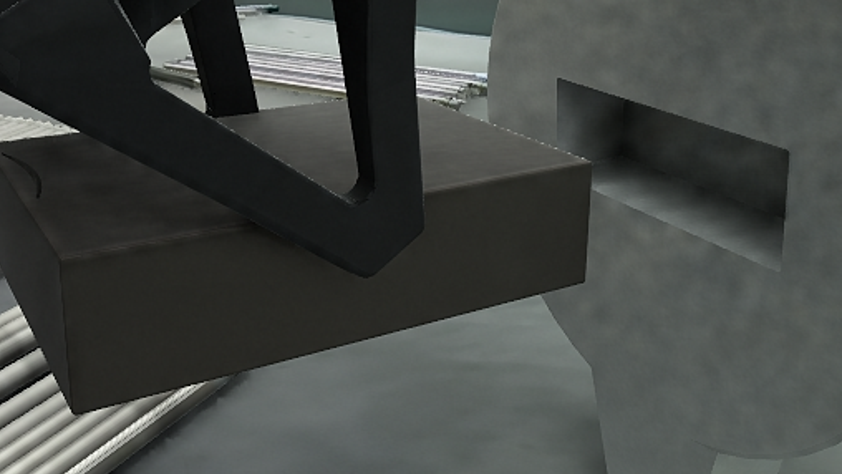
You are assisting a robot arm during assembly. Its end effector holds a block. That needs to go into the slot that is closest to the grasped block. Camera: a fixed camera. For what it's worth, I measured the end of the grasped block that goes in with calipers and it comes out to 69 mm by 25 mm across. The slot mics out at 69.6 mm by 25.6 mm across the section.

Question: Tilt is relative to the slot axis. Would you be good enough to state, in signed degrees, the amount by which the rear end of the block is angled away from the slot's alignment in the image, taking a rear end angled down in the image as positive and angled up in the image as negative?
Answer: -4°
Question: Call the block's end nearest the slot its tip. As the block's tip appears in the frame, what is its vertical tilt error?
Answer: Tip tilted down
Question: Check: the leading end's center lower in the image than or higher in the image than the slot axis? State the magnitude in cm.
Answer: higher, 0.73 cm
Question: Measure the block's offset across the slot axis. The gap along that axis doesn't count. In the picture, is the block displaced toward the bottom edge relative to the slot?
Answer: No
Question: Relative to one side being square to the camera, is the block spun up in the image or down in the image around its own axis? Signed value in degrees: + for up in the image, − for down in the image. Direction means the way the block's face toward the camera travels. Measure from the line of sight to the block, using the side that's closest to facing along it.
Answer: -21
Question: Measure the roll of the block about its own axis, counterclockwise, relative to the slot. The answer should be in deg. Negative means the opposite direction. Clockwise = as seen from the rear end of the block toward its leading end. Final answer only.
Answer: 1
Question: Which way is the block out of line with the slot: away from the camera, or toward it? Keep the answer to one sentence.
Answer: It is out of line away from the camera.
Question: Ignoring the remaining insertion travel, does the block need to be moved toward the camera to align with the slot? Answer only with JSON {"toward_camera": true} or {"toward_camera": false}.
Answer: {"toward_camera": true}
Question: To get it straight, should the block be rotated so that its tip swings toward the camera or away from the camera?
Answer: Toward the camera
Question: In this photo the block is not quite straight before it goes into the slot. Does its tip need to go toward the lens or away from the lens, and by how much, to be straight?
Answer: Toward the lens, 2°
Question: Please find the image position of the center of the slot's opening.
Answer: (656, 164)
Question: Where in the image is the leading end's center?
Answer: (486, 175)
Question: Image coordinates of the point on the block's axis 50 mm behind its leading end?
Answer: (278, 213)
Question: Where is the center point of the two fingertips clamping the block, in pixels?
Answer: (307, 206)
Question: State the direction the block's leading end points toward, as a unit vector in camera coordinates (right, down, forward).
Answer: [0.86, -0.12, 0.49]
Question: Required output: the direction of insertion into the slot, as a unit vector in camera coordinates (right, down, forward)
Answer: [0.86, -0.19, 0.47]
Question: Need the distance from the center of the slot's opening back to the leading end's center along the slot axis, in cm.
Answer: 3.38 cm
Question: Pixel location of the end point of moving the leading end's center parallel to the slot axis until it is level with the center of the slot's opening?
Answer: (603, 145)
